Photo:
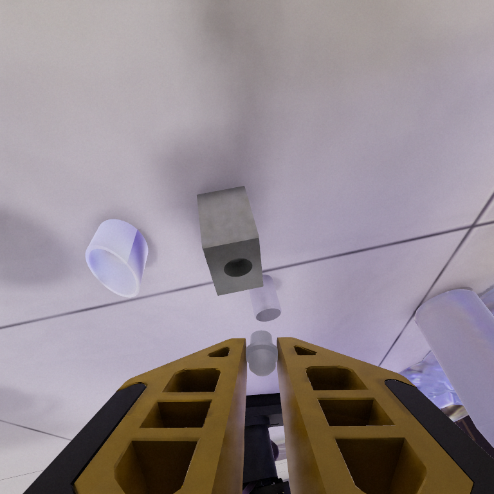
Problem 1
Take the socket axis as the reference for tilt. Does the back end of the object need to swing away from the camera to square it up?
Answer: Yes
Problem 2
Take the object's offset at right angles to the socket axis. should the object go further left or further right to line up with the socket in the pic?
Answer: further left
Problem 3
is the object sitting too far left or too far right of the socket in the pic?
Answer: too far right
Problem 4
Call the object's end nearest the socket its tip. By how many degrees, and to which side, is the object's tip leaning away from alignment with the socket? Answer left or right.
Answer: 8 degrees, right
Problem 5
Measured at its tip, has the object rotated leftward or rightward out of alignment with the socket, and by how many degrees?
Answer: Rightward, 8°
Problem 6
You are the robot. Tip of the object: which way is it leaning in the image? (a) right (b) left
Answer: a
